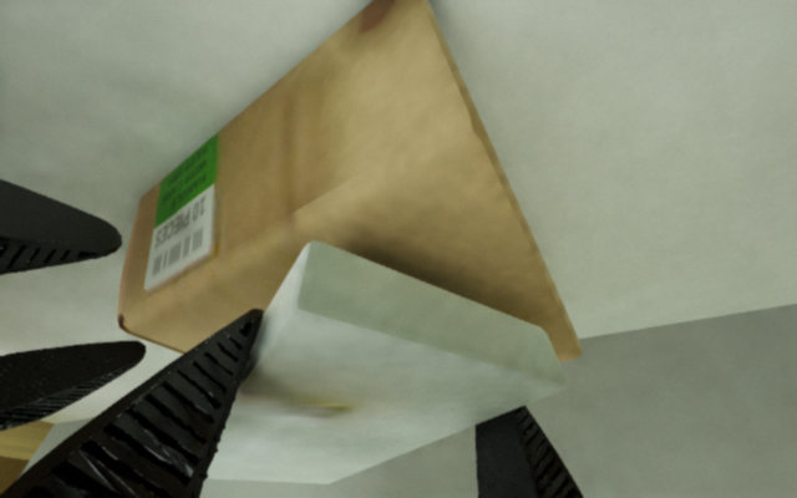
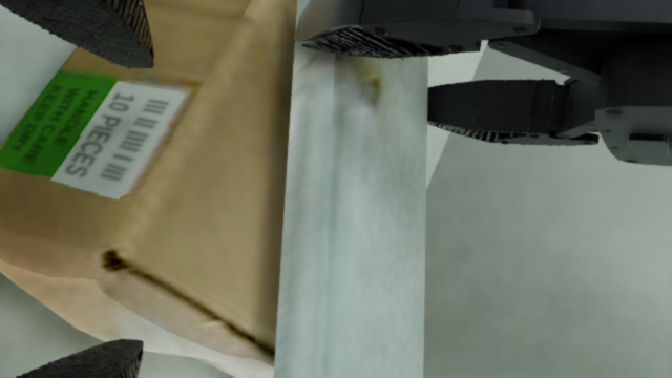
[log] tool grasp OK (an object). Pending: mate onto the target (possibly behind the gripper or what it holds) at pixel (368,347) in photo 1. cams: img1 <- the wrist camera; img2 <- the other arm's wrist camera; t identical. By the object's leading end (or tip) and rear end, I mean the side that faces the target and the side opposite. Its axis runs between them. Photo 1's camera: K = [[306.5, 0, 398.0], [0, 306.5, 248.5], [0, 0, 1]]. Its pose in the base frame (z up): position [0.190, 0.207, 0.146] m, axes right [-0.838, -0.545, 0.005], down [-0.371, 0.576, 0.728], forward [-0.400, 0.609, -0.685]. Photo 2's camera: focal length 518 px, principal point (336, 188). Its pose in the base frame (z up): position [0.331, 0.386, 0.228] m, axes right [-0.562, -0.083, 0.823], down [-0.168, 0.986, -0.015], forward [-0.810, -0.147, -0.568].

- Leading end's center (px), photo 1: (328, 391)
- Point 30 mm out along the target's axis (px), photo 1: (364, 409)
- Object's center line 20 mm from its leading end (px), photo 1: (322, 439)
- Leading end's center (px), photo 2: (344, 192)
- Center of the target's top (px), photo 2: (326, 182)
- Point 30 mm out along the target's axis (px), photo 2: (376, 181)
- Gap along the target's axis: 22.5 mm
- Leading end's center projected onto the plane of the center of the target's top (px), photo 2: (306, 192)
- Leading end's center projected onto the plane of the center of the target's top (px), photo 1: (334, 346)
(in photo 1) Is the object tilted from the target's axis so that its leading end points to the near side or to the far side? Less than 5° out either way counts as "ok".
ok
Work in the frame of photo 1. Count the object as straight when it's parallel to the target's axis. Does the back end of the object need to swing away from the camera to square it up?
Yes
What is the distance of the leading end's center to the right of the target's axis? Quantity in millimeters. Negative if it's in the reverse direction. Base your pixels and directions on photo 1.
-17.4
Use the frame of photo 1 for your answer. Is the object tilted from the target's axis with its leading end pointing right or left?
Left
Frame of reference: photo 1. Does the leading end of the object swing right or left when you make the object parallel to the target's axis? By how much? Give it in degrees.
Right, 2°
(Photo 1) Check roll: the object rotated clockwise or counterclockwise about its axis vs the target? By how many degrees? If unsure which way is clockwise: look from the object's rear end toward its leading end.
Counterclockwise, 24°
